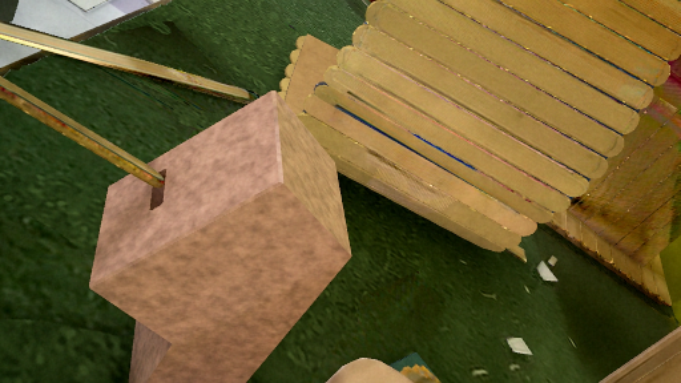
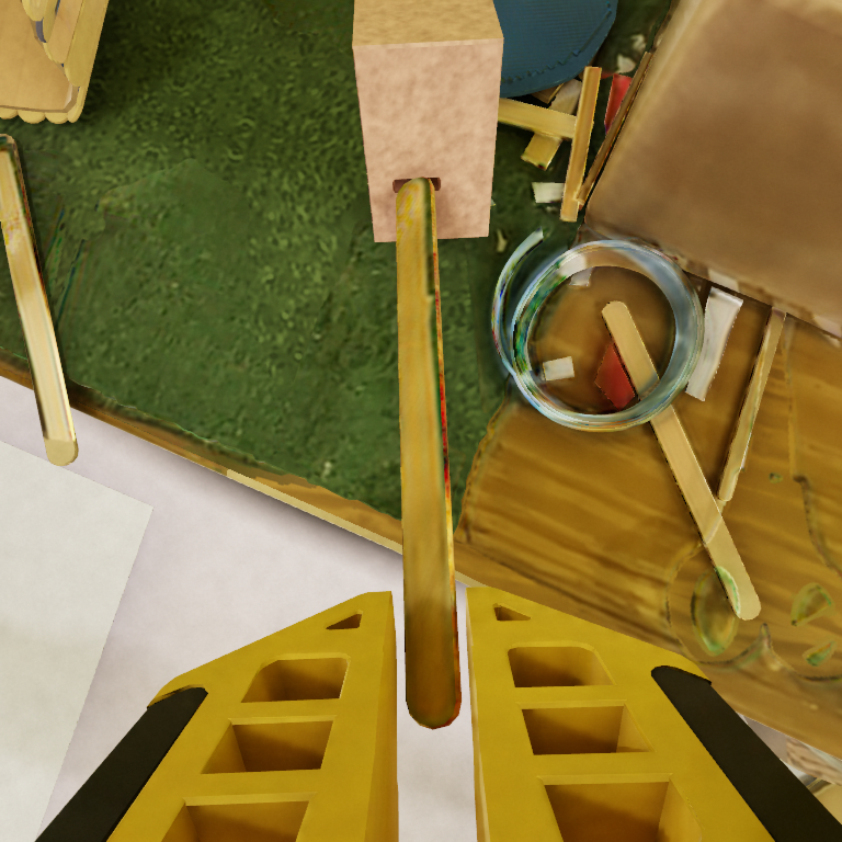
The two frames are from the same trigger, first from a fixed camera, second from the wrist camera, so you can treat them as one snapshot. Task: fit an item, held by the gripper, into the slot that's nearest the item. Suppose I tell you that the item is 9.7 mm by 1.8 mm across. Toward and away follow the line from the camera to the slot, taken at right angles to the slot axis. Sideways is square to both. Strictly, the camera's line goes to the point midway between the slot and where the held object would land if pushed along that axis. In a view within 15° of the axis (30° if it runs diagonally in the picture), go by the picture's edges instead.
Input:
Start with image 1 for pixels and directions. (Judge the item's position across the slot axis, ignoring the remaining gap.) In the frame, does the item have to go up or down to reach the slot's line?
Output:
It has to go down in the frame.
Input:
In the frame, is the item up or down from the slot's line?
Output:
It's up from the line in the frame.
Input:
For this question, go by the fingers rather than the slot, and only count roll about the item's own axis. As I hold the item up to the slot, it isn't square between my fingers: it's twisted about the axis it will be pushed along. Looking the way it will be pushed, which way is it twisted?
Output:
Counterclockwise
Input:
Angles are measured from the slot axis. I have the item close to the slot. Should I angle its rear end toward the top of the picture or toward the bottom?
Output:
Top
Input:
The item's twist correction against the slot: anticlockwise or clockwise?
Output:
The twist correction is clockwise.
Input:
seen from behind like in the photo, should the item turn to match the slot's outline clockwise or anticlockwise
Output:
clockwise
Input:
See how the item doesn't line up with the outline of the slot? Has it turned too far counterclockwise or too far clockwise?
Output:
counterclockwise
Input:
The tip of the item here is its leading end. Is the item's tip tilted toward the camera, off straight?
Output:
Yes.
